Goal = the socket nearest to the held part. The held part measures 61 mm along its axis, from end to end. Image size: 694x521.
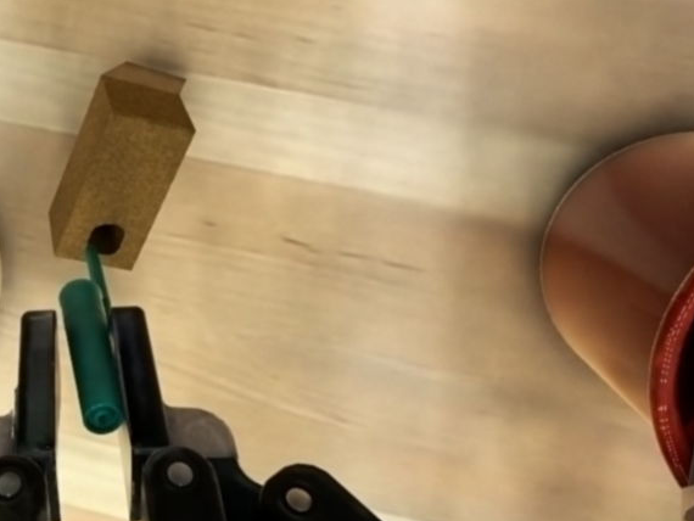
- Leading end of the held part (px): (89, 248)
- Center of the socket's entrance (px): (105, 239)
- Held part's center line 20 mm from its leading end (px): (99, 293)
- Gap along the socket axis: 2.0 mm
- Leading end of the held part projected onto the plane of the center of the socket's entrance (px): (88, 243)
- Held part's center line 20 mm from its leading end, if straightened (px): (100, 301)
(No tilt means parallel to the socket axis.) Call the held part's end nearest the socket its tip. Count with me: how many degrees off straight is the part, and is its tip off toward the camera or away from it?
6.8 degrees, away from the camera.
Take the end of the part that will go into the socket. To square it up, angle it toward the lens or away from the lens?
Toward the lens
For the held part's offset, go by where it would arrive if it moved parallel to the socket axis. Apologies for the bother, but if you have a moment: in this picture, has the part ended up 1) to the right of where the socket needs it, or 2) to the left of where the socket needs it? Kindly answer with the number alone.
2
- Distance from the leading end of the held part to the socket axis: 4.5 mm
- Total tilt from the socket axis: 6.8°
